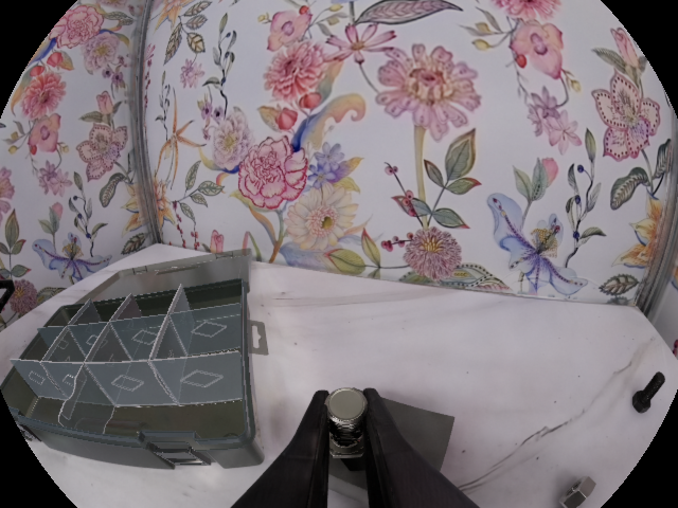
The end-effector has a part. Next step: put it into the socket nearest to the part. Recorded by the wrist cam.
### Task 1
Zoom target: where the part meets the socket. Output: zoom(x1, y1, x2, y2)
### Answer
zoom(270, 358, 420, 508)
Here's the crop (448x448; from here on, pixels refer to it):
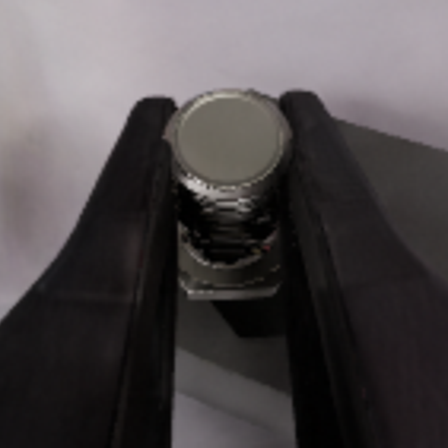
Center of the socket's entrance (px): (278, 271)
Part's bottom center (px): (228, 238)
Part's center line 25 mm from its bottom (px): (228, 198)
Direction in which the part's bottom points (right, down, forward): [0.02, 0.83, 0.56]
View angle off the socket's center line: 23°
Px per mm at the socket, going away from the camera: 4.7
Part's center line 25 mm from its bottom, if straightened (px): (225, 170)
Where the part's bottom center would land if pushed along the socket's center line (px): (228, 260)
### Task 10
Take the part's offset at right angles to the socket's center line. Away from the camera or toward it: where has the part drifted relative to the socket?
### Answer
Away from it
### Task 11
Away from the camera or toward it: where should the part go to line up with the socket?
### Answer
Toward it
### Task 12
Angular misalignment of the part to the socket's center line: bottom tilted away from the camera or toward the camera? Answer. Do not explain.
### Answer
Away
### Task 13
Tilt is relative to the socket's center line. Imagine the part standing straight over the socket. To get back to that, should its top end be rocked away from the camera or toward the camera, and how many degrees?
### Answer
Away from the camera, 11 degrees.
